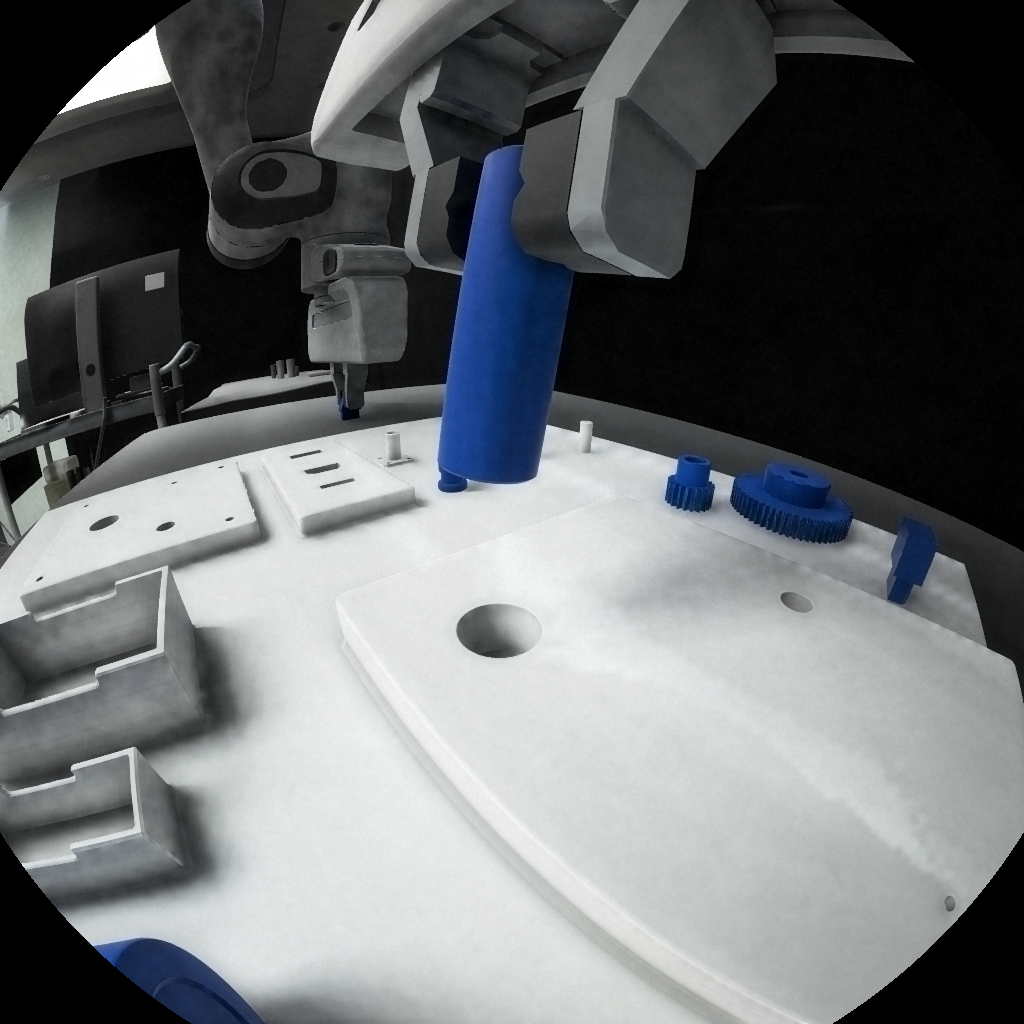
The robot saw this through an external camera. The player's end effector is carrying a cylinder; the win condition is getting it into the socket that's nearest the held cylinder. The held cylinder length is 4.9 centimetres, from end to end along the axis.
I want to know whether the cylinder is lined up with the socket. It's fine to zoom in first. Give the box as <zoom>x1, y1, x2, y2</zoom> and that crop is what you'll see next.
<zoom>190, 130, 770, 710</zoom>
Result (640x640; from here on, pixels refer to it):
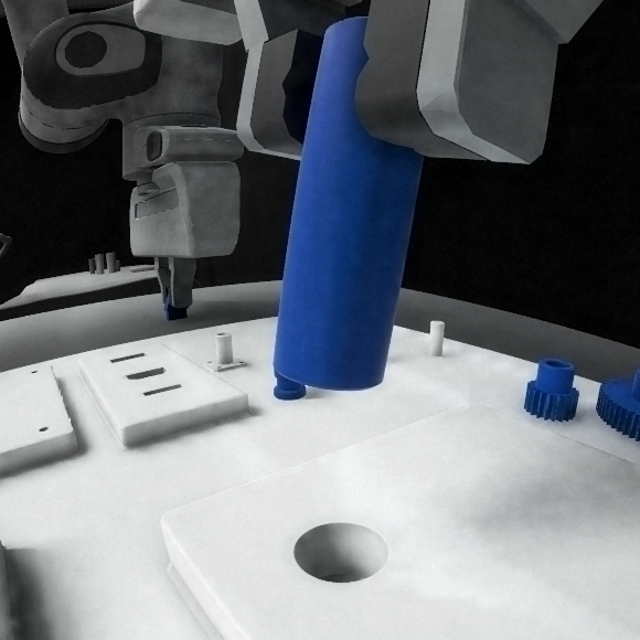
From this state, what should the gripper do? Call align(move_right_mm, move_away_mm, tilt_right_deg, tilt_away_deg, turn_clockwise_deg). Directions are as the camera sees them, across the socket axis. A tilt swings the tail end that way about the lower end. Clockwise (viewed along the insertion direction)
align(2.0, 0.5, -8, -1, 0)
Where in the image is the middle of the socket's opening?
(341, 549)
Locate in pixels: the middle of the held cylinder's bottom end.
(327, 372)
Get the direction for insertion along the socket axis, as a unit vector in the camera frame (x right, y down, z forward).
[-0.02, 0.92, 0.40]
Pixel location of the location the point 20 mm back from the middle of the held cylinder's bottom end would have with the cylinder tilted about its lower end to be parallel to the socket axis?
(328, 232)
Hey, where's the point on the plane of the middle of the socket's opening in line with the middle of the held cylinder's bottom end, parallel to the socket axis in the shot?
(330, 551)
